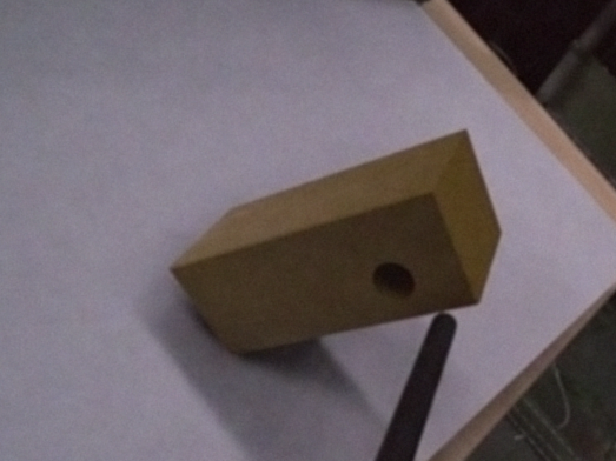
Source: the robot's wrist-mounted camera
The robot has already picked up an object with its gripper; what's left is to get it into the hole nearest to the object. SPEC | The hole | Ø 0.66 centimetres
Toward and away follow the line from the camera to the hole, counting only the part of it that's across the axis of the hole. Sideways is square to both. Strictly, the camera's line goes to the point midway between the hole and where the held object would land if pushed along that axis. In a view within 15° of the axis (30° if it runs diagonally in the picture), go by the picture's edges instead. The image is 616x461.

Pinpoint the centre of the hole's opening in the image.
(393, 281)

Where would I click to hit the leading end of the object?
(445, 320)

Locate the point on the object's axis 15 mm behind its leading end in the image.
(422, 384)

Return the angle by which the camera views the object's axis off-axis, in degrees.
37 deg

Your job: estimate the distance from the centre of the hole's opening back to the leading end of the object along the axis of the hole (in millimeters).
2 mm

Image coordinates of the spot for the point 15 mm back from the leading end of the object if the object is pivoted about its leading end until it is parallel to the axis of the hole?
(421, 386)

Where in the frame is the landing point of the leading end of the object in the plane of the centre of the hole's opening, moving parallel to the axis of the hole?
(448, 314)

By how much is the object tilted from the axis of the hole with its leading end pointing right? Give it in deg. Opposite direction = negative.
0

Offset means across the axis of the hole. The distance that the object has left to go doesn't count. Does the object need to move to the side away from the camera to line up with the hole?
No

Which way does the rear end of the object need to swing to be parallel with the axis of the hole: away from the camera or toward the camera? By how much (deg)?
away, 1 deg
